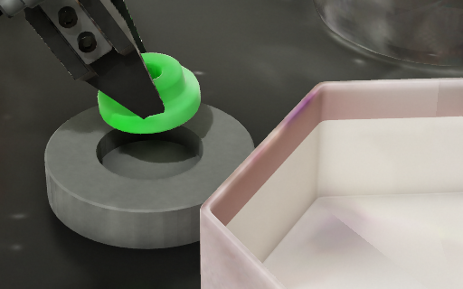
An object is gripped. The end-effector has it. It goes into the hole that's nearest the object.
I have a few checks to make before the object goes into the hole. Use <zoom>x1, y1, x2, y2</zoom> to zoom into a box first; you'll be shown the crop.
<zoom>70, 60, 250, 240</zoom>
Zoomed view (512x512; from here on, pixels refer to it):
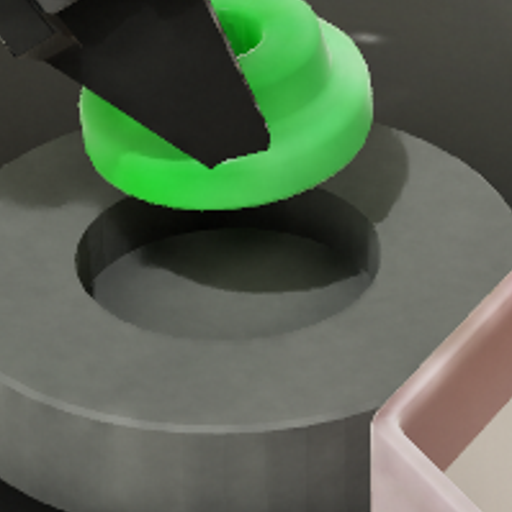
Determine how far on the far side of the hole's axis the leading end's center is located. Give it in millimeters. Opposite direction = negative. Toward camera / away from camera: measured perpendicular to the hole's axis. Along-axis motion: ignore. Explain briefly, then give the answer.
Leading end at (229, 128), hole at (228, 254)
Gap along the axis ≈ 14.0 mm
Pushed straight in, it lands at (232, 231)
Its miss has a component of 22.7 px away from the camera
Scale that way ≈ 4.74 px/mm
Offset = 22.7 / 4.74 = 4.8 mm
=> 4.8
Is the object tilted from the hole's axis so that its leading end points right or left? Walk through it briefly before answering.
Leading end at (229, 128)
10 mm back along its center line: (220, 55)
If it were straight, that would be at (226, 52)
The difference has a component of 6.4 px left
At about 8.95 px/mm, that's 6.4 / 8.95 = 0.7 mm
Its upper end leans asin(0.7 / 10) = 4° that way, so its leading end points right
=> Right
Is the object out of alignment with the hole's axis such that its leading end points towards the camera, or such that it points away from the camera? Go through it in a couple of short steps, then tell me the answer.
Leading end at (229, 128)
10 mm back along its center line: (220, 55)
If it were straight, that would be at (226, 52)
The difference has a component of 2.2 px towards the camera
At about 4.5 px/mm, that's 2.2 / 4.5 = 0.5 mm
Its upper end leans asin(0.5 / 10) = 3° that way, so its leading end points away from the camera
=> Away
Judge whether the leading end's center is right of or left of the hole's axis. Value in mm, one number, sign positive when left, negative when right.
-0.5
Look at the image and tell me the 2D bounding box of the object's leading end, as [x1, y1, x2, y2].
[84, 49, 373, 212]
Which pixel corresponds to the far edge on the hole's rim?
(225, 173)
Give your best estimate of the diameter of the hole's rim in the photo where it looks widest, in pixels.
307 px
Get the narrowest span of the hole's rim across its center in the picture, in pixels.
168 px
